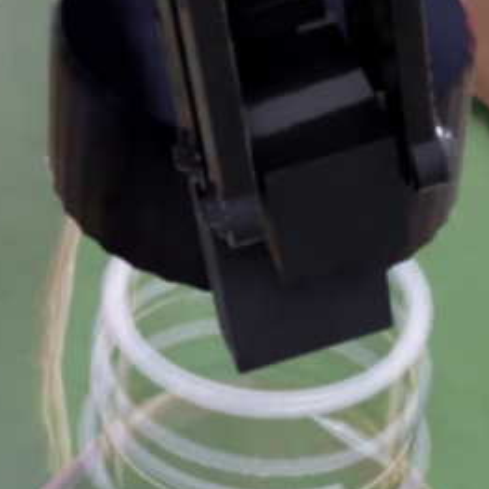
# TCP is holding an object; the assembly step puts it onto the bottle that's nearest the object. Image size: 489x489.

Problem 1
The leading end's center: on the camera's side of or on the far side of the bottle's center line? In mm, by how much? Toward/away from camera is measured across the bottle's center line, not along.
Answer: far side, 1.2 mm
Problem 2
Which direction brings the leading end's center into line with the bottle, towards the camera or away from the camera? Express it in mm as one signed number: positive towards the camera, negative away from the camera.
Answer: 1.2
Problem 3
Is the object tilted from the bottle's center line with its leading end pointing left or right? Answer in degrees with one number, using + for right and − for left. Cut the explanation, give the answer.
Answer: 1
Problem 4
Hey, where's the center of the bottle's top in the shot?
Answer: (268, 290)
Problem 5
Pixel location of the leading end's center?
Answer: (256, 161)
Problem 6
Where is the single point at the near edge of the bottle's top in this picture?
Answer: (259, 405)
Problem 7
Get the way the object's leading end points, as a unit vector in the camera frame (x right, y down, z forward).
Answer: [-0.10, 0.77, 0.63]
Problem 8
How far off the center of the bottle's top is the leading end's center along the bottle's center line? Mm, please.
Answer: 15.7 mm
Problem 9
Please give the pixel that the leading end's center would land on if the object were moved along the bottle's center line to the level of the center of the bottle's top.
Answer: (246, 281)
